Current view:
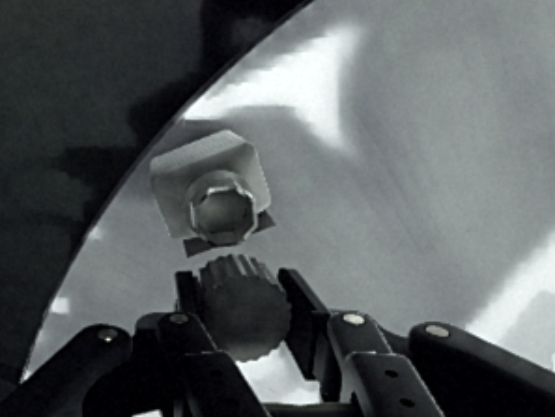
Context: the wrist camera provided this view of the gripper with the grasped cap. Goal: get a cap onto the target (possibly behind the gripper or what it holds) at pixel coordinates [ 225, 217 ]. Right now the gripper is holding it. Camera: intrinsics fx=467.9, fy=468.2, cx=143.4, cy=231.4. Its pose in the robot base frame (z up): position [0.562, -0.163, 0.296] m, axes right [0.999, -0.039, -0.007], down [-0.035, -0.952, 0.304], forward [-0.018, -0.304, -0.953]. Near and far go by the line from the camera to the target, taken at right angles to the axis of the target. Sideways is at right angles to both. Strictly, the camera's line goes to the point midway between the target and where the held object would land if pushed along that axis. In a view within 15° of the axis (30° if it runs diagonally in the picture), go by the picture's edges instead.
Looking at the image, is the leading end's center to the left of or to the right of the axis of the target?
Left
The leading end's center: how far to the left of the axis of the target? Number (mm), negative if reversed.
10
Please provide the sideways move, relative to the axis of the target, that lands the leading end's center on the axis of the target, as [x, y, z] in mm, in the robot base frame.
[2.0, 20.6, 0.0]
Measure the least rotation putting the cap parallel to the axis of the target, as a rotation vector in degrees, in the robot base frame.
[0, -1, 0]
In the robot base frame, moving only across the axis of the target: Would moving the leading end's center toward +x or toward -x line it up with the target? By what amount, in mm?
+x, 2 mm
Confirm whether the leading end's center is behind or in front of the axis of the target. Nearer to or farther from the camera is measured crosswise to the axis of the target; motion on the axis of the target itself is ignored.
Behind
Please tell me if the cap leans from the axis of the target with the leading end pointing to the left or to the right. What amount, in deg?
Left, 1°
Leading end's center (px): (232, 296)
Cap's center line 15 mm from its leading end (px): (241, 315)
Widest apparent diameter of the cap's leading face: 92 px
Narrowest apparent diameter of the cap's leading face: 82 px
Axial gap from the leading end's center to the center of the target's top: 30 mm
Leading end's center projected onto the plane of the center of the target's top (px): (220, 264)
